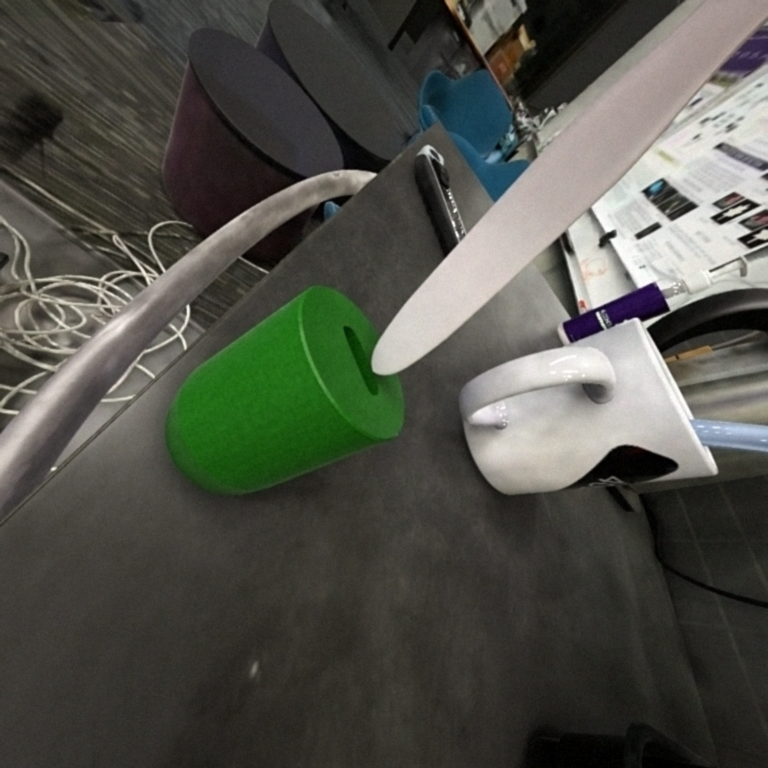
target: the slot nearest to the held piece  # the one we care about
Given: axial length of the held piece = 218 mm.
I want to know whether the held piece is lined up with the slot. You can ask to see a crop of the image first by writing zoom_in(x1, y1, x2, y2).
zoom_in(280, 230, 530, 480)
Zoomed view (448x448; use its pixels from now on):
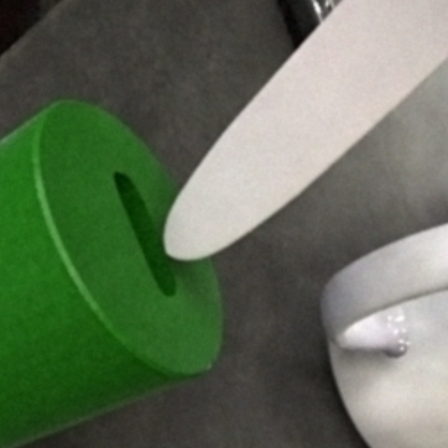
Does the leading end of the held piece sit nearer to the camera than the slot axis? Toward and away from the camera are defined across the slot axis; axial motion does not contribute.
no
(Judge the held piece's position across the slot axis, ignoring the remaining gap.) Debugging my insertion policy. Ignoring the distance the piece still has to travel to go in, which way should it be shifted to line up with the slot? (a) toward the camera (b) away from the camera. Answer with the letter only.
a
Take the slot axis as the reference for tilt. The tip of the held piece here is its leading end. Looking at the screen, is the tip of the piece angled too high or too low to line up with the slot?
Too low
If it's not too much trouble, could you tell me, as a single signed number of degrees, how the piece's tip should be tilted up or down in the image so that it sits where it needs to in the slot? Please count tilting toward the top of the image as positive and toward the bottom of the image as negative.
+17°
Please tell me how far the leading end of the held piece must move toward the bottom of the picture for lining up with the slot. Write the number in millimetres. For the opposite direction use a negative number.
-4.2
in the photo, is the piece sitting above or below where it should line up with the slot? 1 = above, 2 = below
2
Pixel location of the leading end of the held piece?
(170, 252)
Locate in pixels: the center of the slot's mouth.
(147, 233)
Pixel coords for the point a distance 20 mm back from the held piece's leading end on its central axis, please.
(264, 157)
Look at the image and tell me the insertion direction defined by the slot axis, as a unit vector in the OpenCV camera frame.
[-0.83, 0.40, 0.39]
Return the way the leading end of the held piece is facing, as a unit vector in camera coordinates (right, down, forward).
[-0.66, 0.64, 0.39]
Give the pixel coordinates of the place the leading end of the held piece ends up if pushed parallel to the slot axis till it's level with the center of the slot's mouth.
(164, 255)
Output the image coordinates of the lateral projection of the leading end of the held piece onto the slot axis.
(152, 230)
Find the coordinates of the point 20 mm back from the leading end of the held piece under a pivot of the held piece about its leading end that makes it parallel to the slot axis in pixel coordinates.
(288, 192)
